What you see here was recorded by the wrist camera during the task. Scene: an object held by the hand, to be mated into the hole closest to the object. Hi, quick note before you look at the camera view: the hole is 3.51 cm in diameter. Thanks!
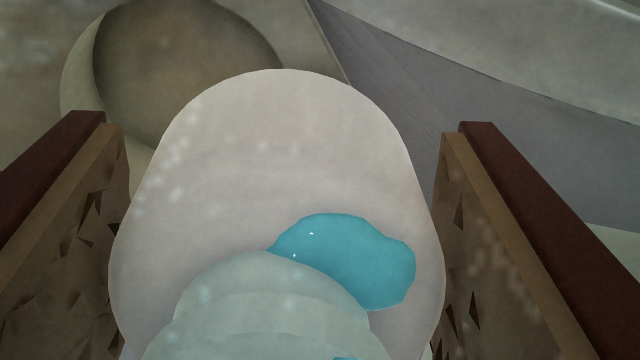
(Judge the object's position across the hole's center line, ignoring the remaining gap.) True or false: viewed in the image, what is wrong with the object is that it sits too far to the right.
True
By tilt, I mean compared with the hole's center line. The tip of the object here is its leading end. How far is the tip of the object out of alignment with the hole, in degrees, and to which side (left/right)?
4 degrees, right
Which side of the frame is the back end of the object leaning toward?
Left
